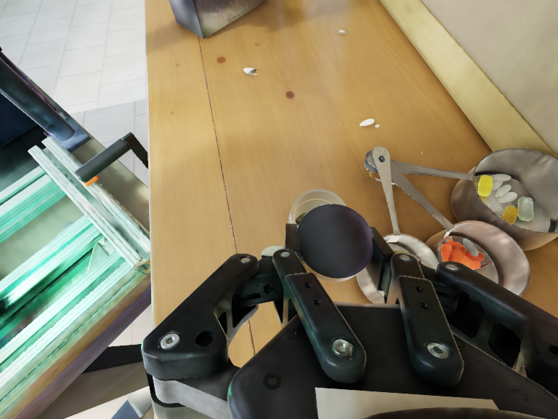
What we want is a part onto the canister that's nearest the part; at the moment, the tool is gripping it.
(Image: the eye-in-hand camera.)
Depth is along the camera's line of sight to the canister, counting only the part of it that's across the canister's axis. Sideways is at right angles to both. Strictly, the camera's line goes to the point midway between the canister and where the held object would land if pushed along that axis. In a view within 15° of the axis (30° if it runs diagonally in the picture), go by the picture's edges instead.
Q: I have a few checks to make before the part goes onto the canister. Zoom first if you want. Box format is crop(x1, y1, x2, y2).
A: crop(230, 170, 440, 380)
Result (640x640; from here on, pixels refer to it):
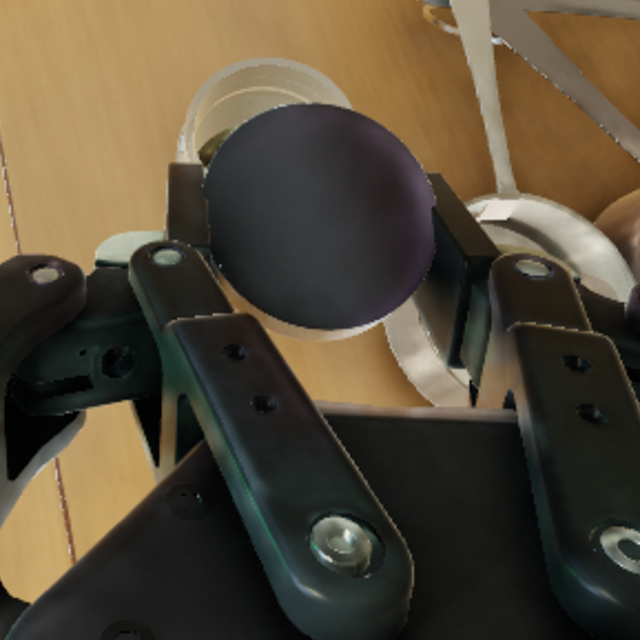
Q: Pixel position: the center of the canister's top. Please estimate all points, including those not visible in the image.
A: (271, 132)
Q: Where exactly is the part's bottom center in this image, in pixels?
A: (308, 227)
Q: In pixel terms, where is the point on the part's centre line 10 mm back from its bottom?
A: (317, 211)
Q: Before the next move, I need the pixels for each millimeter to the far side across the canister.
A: 4.1
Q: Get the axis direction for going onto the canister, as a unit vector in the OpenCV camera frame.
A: [0.03, 0.44, 0.90]
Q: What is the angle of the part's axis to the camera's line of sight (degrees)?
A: 20
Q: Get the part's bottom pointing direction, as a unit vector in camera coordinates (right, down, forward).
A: [0.01, 0.42, 0.91]
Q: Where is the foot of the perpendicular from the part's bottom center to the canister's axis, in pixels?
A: (275, 118)
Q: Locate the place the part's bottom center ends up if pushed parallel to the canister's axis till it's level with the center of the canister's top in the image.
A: (302, 238)
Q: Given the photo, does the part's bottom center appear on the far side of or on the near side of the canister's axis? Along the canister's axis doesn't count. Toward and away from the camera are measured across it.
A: Near side
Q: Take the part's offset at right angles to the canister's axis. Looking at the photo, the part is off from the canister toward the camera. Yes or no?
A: Yes
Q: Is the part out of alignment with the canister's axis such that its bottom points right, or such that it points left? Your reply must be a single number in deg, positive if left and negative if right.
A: 2
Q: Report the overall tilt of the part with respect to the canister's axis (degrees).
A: 2
